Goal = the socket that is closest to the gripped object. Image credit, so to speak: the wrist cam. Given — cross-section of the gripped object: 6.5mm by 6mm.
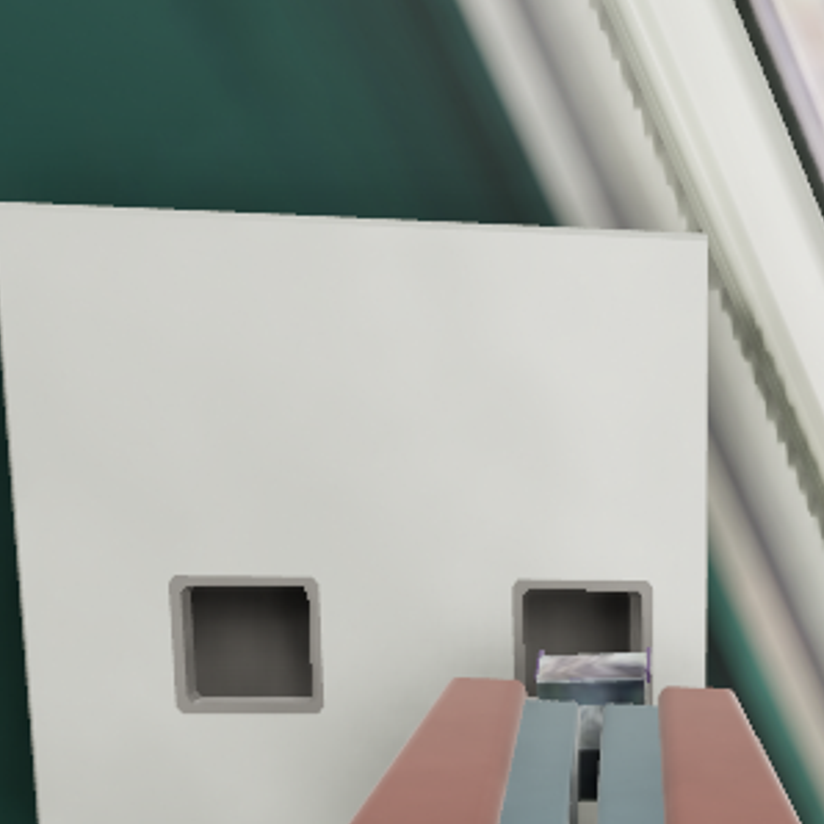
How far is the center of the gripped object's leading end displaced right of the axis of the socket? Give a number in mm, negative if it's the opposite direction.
0.0
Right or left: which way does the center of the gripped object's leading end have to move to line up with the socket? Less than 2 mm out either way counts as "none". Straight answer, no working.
none
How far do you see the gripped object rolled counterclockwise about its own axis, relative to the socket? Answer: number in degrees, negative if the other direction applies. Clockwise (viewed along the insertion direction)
4.3
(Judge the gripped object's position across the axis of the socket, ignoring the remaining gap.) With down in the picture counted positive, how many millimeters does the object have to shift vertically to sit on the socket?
-2.2 mm
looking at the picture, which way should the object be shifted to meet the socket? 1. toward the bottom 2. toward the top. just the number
2
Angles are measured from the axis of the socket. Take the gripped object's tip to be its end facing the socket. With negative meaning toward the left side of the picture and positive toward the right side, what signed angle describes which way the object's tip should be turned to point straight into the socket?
-8.9°
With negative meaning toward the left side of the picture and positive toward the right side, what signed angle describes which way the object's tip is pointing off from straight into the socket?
+8.9°
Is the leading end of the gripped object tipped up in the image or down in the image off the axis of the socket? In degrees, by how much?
22.0 deg up
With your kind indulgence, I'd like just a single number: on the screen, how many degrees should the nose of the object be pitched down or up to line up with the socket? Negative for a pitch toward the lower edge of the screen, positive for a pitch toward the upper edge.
-22.0°
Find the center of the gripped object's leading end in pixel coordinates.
(598, 690)
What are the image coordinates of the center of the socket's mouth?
(583, 647)
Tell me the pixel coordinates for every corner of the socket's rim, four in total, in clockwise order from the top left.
(523, 589), (642, 590), (642, 703), (525, 703)
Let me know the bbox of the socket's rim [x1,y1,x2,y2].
[523, 589, 642, 703]
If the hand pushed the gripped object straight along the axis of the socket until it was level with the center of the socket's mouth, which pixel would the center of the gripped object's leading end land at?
(585, 683)
